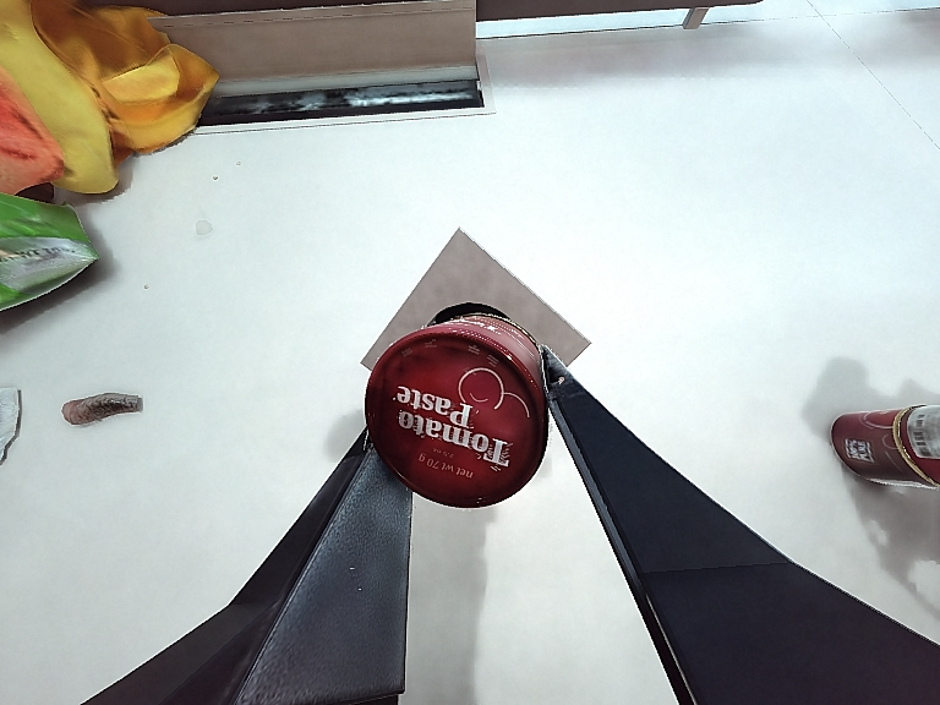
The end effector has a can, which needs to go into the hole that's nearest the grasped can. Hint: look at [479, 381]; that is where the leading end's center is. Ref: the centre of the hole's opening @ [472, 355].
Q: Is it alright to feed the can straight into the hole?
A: No. Tilt the can's back end 10° to the right and 4° further from the camera, pivoting on its leading end. Move the can 6 mm to the left and 3 mm further from the camera. Then push it straight in.
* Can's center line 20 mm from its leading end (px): [466, 399]
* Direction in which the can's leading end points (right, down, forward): [0.26, -0.20, 0.95]
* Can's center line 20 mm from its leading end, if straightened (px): [476, 406]
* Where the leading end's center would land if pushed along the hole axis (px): [484, 352]
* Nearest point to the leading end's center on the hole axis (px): [464, 385]
